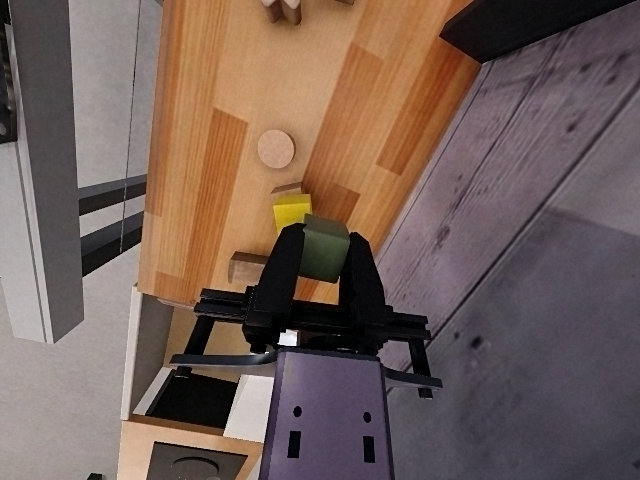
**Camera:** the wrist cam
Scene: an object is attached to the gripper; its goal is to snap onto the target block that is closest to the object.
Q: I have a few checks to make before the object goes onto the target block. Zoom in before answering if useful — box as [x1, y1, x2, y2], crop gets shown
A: [250, 170, 400, 320]
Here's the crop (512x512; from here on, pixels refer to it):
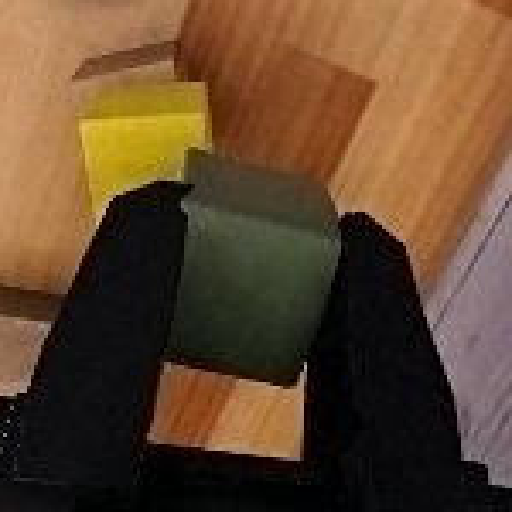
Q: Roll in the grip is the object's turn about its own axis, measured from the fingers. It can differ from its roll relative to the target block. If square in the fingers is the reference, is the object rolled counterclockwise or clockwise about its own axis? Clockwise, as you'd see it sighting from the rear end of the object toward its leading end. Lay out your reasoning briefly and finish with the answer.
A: Across its leading end, its midline runs from [167, 214] to [304, 248]
Square in the fingers, that would run from [166, 220] to [306, 242]
So it's rolled about 6° clockwise
=> clockwise
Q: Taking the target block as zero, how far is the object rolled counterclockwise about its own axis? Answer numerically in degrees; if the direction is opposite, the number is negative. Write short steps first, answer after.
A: Across its leading end, its midline runs from [167, 214] to [304, 248]
Matched to the target block, that would run from [165, 237] to [307, 225]
So it's rolled about 20° clockwise
=> -20
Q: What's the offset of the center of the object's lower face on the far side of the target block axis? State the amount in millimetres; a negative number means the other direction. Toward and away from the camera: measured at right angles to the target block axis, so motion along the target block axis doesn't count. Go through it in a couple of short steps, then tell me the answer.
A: Leading end at [236, 231], target block at [149, 177]
Gap along the axis ≈ 30.7 mm
Pushed straight on, it lands at [232, 175]
Its miss has a component of 8.4 px toward the camera
Scale that way ≈ 4.21 px/mm
Offset = 8.4 / 4.21 = 2.0 mm
=> -2.0
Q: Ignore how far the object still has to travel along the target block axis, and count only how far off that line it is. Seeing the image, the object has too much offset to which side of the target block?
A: The right
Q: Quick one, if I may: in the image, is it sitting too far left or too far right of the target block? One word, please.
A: right
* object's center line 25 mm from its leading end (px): [241, 296]
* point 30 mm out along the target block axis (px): [138, 233]
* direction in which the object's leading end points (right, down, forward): [-0.03, -0.42, 0.91]
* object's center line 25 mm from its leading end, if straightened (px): [242, 297]
